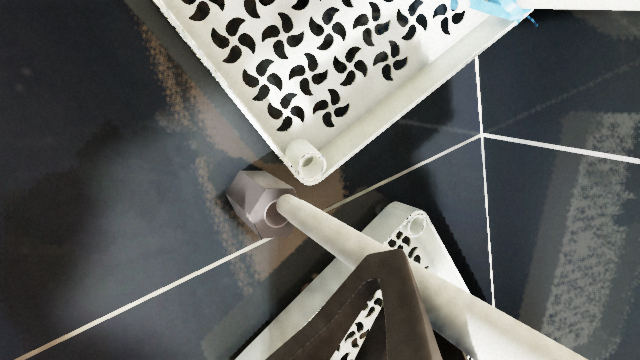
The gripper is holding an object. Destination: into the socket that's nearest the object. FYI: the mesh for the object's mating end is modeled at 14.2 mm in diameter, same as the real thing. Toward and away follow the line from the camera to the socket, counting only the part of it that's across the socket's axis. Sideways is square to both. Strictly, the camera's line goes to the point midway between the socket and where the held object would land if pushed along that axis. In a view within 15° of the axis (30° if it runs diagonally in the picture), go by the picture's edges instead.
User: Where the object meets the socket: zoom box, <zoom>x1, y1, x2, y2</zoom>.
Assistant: <zoom>230, 150, 330, 250</zoom>
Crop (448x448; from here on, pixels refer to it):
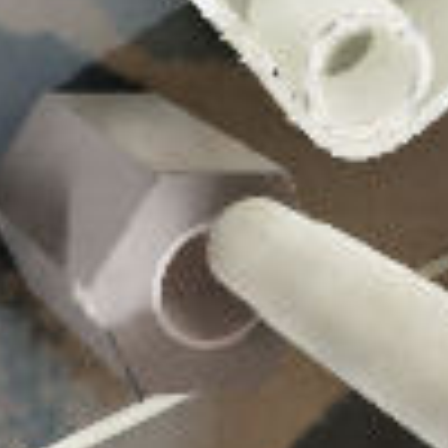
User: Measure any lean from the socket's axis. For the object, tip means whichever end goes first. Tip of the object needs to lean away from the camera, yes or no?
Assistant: No
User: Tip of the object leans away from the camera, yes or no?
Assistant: Yes
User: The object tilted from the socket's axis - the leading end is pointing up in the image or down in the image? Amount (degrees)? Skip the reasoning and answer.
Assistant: 0.6° down
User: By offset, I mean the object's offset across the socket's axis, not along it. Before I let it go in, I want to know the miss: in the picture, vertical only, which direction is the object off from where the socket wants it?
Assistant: Up
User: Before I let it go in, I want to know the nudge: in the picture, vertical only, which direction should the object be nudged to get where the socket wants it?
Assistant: Down
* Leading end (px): [250, 243]
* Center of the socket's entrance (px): [215, 284]
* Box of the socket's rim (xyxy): [159, 227, 269, 340]
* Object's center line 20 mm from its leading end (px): [312, 283]
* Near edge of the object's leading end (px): [215, 216]
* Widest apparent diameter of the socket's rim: 120 px
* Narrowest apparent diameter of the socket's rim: 102 px
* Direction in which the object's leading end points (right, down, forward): [-0.45, -0.19, 0.87]
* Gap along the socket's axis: 1 mm
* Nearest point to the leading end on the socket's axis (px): [217, 286]
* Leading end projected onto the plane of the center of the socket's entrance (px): [248, 241]
